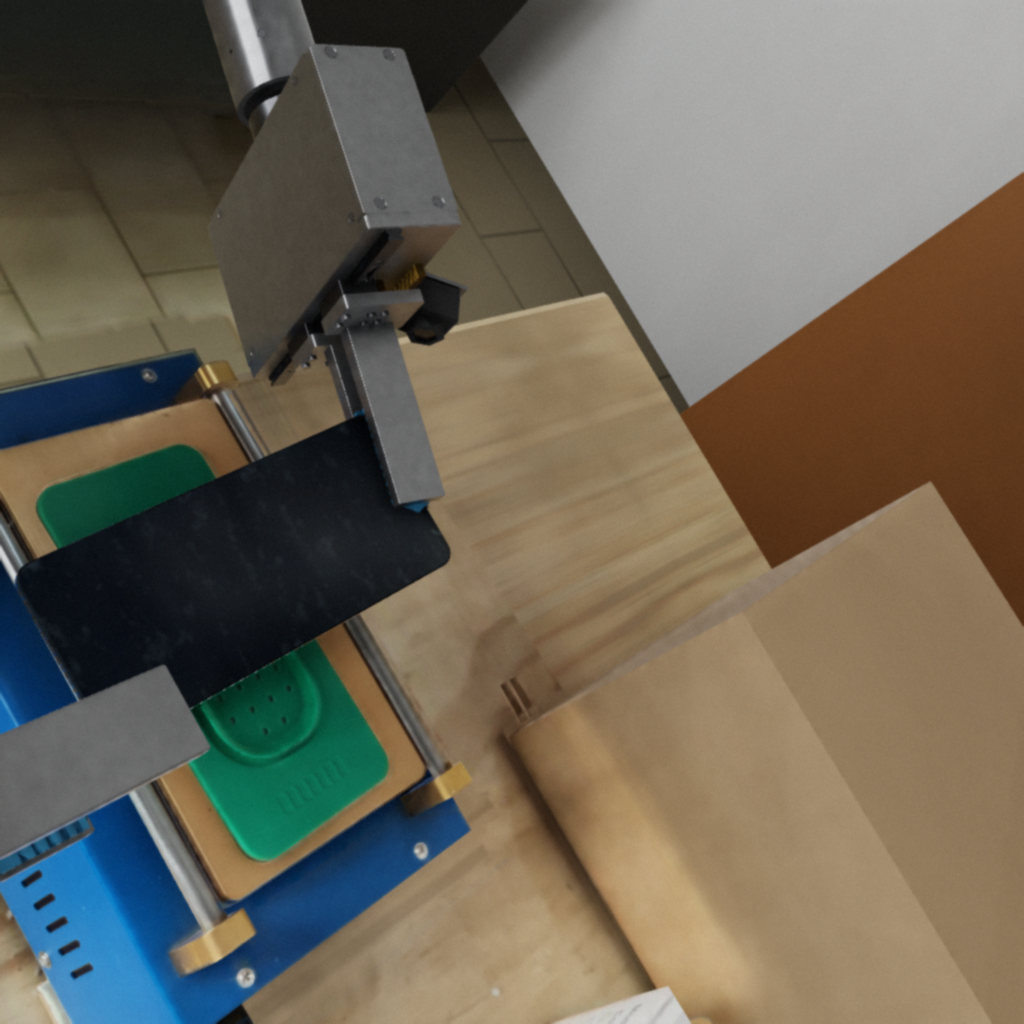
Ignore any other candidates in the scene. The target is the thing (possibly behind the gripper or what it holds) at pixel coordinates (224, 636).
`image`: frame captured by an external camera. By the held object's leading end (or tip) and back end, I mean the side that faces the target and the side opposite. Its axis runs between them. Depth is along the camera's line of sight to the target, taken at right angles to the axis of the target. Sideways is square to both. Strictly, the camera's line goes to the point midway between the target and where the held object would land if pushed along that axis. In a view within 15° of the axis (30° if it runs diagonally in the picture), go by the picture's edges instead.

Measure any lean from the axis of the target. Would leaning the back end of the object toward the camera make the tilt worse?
Yes
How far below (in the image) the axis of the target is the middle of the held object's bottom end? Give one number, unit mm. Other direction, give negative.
-14.7
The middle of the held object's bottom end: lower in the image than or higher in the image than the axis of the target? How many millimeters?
14.7 mm higher
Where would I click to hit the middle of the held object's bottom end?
(250, 567)
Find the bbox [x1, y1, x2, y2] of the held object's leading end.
[7, 413, 452, 754]
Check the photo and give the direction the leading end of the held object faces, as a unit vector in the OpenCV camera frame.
[-0.48, 0.32, 0.82]
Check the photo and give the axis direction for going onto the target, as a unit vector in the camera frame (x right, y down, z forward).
[-0.62, 0.45, 0.64]
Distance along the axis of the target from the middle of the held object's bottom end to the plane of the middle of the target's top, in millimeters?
36.1 mm
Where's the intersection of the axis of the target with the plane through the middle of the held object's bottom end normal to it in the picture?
(267, 601)
